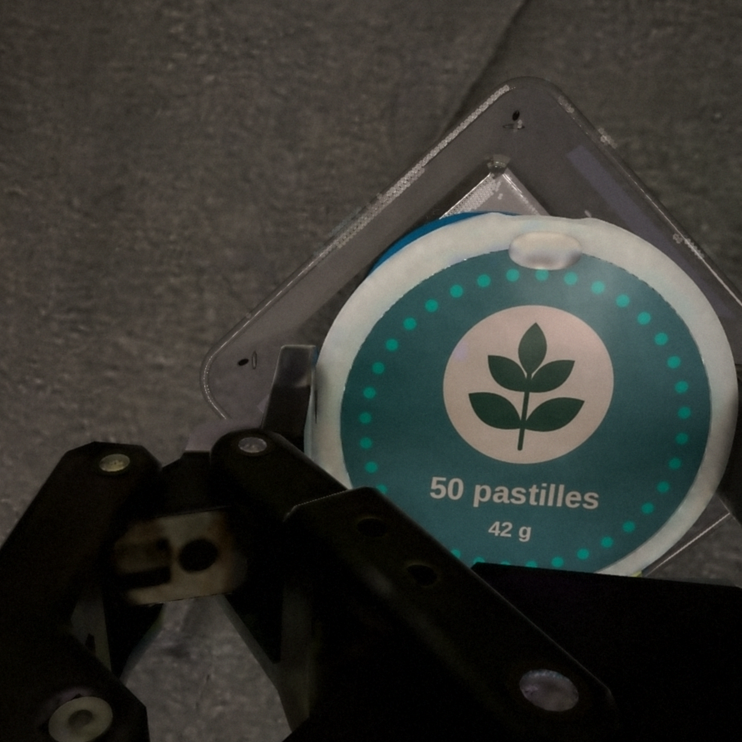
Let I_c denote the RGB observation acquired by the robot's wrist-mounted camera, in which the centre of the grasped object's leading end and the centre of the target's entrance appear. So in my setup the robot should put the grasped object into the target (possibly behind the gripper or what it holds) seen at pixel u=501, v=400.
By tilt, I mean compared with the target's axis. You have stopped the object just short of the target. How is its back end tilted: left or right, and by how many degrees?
Right, 5°
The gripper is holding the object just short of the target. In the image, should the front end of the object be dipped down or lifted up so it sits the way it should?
down
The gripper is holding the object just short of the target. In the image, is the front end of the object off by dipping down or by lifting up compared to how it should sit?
up
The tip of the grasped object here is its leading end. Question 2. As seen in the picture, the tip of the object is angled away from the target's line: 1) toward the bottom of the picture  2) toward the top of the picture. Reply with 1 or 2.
2
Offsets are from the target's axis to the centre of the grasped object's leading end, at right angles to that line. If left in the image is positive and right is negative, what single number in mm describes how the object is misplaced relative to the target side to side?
-1.2 mm
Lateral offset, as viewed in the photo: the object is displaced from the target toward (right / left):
Right
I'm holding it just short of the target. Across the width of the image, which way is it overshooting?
To the right.
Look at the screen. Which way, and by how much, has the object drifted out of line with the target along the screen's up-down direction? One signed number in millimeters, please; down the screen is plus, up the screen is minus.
-1.4 mm
